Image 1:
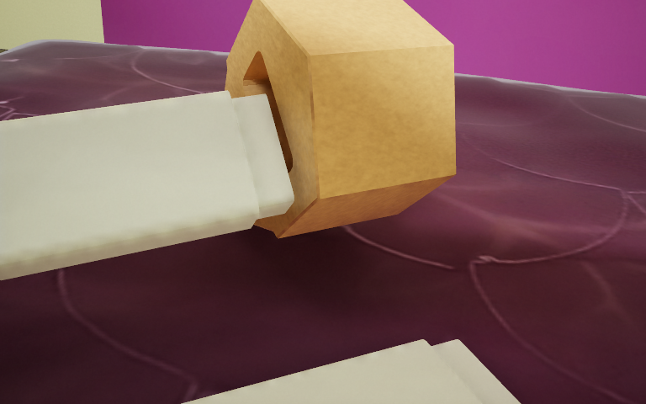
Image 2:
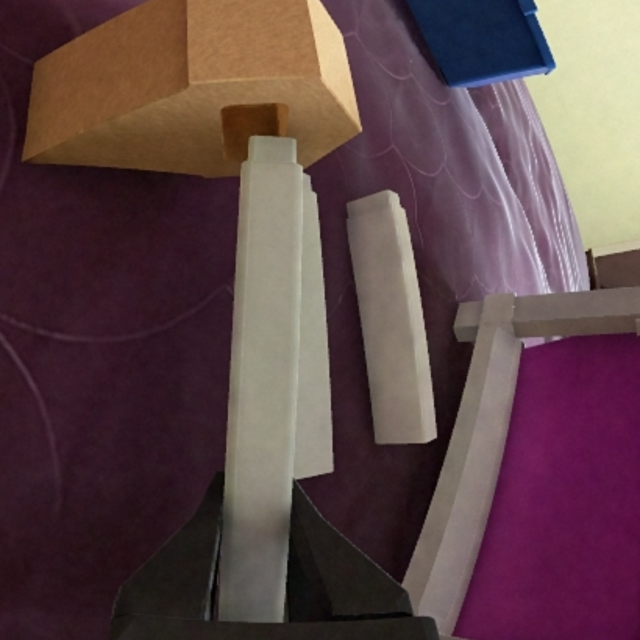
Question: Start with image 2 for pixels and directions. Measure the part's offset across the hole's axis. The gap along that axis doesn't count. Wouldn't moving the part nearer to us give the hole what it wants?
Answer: Yes

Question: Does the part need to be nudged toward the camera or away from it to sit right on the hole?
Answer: Toward it

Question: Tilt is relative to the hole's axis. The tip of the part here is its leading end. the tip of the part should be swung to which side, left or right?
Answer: left

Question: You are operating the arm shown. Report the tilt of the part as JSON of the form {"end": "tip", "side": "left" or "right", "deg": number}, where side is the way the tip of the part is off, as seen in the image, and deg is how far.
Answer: {"end": "tip", "side": "right", "deg": 6.6}

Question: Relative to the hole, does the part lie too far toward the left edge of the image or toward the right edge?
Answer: It lies too far toward the right edge.

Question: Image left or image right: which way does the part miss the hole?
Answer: Image right
